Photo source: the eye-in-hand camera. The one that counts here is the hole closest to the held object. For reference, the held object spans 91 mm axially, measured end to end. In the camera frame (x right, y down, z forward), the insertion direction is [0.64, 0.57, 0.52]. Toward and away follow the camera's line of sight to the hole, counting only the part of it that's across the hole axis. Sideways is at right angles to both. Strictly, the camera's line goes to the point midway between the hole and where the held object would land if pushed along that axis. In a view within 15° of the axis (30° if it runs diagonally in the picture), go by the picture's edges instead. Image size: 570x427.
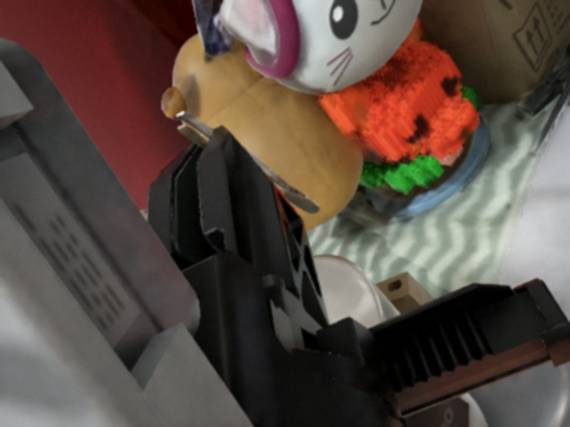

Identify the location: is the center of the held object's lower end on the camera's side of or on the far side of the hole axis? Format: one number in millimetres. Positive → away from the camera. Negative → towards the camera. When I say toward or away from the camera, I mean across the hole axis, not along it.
-3.8
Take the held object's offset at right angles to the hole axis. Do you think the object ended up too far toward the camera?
Yes
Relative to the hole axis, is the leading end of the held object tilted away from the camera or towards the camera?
Away
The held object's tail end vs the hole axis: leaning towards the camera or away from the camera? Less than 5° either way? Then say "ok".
Towards
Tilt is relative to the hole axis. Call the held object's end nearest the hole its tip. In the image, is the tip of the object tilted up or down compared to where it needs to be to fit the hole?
up
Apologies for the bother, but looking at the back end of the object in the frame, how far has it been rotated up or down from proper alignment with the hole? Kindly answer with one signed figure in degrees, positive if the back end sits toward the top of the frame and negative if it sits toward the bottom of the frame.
-5°
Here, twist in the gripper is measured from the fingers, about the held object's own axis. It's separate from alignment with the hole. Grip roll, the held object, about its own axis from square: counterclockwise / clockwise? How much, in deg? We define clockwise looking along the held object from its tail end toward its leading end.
Can't tell exactly from this view: probably between 21° clockwise and 8° counterclockwise. I'd look again from closer, or from another side.
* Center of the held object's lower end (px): [316, 210]
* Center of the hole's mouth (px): [394, 285]
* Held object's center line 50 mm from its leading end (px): [256, 170]
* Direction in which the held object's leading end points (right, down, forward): [0.45, 0.27, 0.85]
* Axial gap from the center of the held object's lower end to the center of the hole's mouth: 65.4 mm
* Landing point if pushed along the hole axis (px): [399, 289]
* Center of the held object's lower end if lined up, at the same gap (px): [312, 207]
